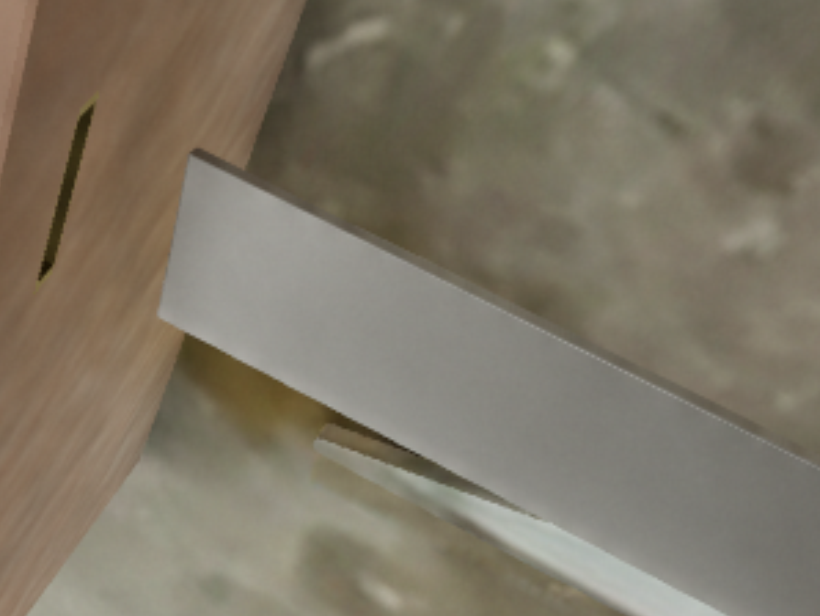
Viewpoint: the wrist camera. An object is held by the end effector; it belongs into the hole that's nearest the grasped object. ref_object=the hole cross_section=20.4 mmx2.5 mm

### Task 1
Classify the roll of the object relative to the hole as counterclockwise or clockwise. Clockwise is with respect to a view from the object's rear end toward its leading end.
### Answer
Clockwise
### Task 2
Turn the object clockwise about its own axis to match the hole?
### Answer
No
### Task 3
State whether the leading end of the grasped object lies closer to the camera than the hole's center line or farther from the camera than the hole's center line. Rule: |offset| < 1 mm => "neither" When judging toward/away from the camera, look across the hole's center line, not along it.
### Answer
Farther
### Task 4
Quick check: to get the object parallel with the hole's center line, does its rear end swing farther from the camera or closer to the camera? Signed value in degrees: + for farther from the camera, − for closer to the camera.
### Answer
+7
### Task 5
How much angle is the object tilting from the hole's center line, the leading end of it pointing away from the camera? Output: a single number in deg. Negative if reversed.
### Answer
+7
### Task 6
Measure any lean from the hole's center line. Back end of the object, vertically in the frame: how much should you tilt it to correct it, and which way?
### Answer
2°, down
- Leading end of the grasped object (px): (173, 232)
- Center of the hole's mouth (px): (65, 196)
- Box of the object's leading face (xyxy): [151, 146, 196, 313]
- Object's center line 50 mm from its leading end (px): (715, 520)
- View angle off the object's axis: 72°
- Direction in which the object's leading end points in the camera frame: [-0.88, -0.43, 0.20]
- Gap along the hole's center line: 8 mm
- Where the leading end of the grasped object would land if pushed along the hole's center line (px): (91, 185)
